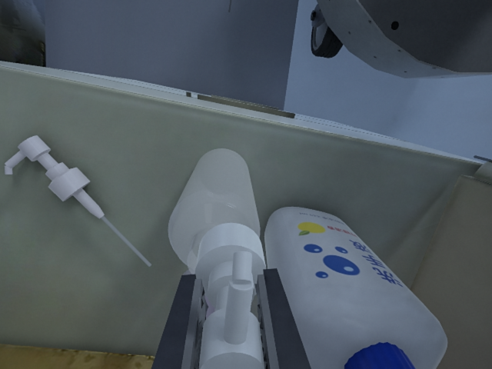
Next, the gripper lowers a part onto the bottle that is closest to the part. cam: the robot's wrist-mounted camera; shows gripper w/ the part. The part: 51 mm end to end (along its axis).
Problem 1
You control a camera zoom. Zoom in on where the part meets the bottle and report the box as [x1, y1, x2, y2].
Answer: [110, 109, 370, 369]
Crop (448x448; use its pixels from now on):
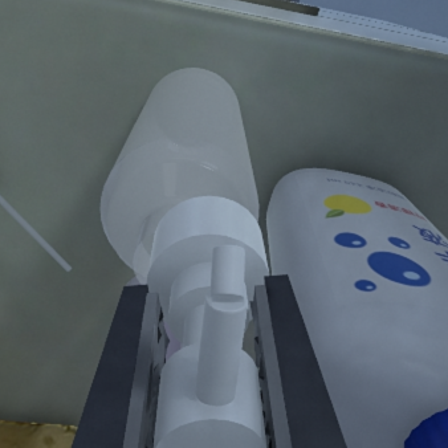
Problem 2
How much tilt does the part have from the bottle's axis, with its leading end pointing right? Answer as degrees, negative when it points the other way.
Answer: -1
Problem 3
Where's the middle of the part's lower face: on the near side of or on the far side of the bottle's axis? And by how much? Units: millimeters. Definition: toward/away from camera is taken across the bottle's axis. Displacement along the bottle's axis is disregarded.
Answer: 7.0 mm to the near side
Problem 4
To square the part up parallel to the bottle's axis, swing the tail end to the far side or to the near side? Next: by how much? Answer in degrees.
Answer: 1° to the near side
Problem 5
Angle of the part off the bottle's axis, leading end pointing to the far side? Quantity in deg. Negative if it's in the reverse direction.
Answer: -1
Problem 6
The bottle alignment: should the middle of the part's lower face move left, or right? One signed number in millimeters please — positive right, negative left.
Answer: -7.7
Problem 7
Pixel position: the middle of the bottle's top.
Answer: [177, 234]
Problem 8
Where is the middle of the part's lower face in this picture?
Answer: [208, 242]
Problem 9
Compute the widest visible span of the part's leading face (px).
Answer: 108
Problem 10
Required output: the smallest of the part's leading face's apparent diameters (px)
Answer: 93
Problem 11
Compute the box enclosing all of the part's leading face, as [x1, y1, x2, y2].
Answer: [153, 193, 262, 288]
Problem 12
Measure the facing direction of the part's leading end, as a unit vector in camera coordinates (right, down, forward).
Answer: [-0.06, -0.33, 0.94]
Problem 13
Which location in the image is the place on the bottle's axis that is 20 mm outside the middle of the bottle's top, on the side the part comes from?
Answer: [171, 280]
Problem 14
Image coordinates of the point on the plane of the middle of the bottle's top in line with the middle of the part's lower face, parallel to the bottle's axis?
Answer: [208, 212]
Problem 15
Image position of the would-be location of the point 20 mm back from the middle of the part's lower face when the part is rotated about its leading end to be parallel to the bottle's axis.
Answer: [207, 297]
